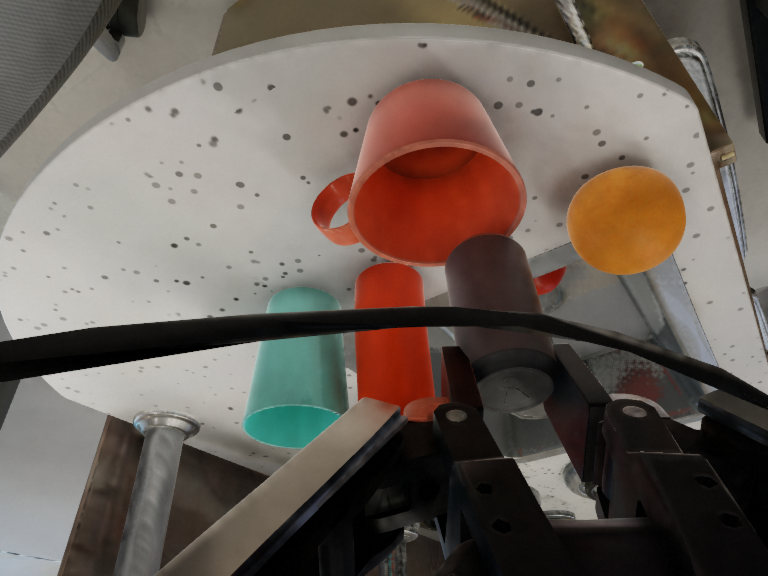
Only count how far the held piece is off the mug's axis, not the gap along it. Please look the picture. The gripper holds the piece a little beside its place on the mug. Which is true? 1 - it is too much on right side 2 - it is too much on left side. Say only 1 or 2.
1
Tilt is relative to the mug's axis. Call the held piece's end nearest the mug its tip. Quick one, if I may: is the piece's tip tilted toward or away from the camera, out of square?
Away
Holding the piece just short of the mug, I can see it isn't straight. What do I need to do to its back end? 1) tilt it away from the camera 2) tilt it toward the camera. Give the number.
1
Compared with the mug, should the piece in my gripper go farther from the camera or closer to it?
It should go closer to the camera.
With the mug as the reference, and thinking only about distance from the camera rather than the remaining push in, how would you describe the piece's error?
Further from the camera than the target
